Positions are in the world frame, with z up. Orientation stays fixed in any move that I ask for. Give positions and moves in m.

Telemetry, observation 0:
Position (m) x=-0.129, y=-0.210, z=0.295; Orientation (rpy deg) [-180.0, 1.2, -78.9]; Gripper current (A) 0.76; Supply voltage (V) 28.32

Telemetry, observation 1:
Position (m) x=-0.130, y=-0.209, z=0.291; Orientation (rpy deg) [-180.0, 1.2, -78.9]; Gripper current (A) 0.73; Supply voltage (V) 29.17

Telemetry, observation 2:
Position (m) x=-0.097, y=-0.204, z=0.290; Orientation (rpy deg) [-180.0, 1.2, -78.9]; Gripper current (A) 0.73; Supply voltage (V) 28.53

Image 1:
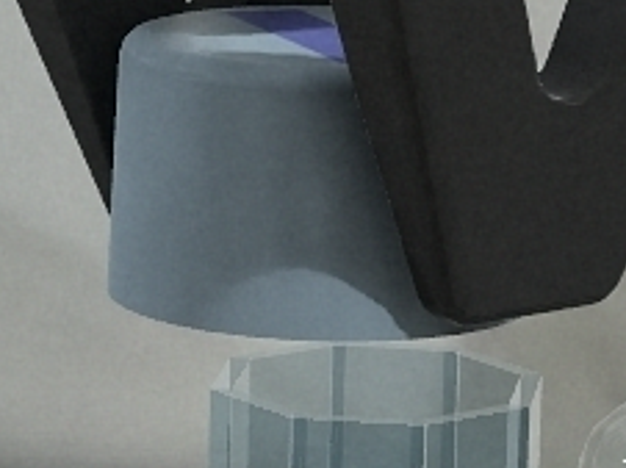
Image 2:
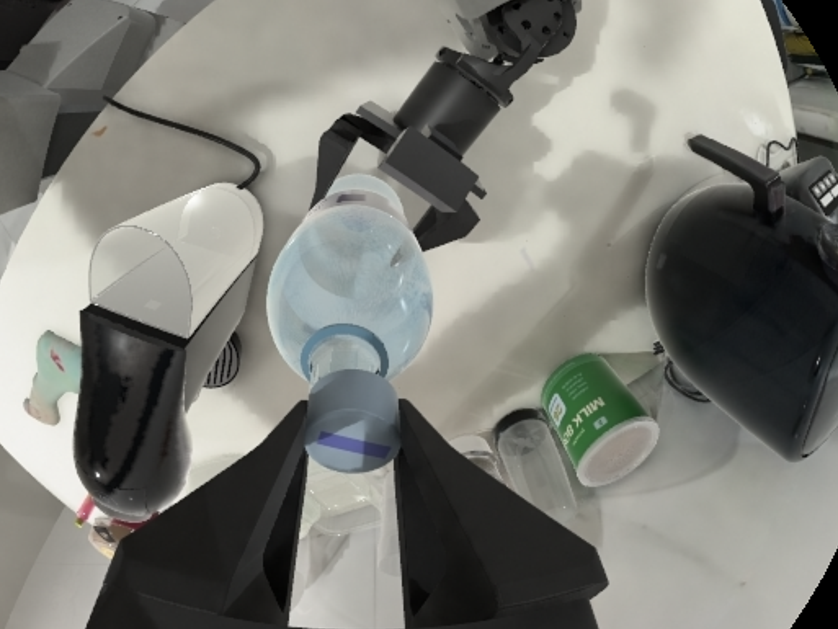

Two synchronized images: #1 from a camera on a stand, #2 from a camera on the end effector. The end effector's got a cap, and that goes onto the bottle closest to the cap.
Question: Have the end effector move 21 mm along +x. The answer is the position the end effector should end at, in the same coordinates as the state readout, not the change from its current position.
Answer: x=-0.076, y=-0.204, z=0.290
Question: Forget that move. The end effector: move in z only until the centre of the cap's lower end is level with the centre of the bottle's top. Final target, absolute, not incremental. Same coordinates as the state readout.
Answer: x=-0.097, y=-0.204, z=0.285
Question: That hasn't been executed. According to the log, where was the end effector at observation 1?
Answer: x=-0.130, y=-0.209, z=0.291
